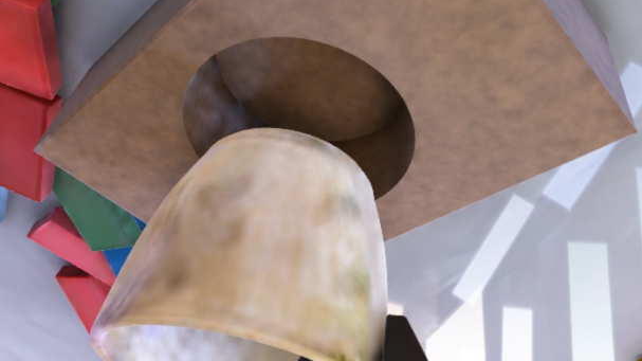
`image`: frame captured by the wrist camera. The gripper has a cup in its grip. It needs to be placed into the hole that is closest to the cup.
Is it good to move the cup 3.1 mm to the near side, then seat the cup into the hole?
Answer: No. Swing the cup's back end 9 degrees to the near side, pivoting on its leading end. Then make that move, and guide it straight in.
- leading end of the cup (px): [291, 173]
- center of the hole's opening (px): [297, 137]
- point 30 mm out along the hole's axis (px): [273, 231]
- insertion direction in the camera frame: [0.13, -0.71, 0.69]
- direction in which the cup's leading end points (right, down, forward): [0.18, -0.80, 0.57]
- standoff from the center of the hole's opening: 9.4 mm
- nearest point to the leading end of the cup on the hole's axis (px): [290, 163]
